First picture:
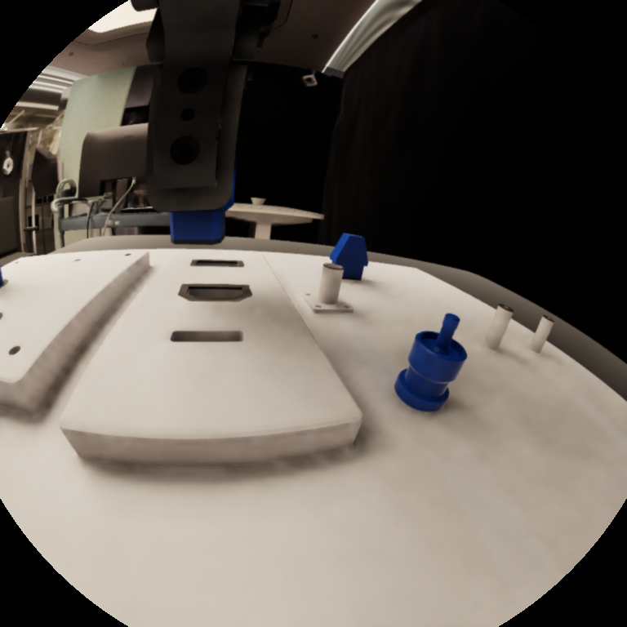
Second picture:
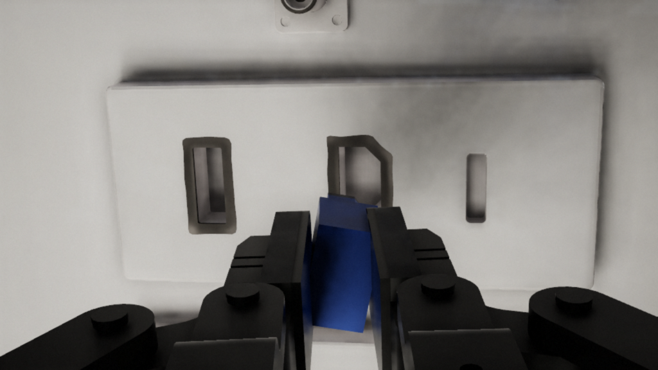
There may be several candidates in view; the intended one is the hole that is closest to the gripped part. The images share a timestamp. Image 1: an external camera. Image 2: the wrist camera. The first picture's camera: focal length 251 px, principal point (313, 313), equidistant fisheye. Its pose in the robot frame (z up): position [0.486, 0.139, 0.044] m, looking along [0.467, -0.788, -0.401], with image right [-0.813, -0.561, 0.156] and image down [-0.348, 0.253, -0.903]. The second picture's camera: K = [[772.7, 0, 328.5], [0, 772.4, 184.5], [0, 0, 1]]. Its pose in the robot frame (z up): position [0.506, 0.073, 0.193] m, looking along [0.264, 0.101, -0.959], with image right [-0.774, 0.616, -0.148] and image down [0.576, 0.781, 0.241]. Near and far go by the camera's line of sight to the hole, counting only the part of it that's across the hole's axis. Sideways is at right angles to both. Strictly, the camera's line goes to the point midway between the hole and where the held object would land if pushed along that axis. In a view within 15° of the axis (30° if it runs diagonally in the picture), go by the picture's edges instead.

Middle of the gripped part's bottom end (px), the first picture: (197, 240)
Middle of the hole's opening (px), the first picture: (214, 291)
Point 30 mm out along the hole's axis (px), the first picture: (220, 195)
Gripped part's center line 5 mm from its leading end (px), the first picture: (196, 224)
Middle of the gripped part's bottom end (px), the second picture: (339, 229)
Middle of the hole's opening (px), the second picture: (359, 185)
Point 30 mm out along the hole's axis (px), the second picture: (343, 221)
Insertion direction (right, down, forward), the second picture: [0.15, -0.24, 0.96]
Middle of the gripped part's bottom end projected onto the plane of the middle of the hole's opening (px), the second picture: (348, 210)
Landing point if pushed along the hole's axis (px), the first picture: (196, 288)
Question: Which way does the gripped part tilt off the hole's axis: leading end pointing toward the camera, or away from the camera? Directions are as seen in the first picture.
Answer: Away
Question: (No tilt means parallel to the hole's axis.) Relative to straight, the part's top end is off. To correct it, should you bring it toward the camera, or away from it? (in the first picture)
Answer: away
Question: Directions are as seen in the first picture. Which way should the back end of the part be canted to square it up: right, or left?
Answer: It should be canted right.
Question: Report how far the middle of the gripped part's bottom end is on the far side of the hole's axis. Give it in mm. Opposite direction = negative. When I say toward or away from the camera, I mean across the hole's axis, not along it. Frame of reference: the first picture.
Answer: 3.3
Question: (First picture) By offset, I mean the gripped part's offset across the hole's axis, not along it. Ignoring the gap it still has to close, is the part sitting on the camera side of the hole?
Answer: No
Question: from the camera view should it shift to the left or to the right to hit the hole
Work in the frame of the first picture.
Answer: to the right
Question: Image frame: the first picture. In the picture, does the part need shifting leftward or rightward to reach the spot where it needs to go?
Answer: It needs shifting rightward.
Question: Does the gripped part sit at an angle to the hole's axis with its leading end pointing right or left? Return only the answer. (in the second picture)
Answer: Left
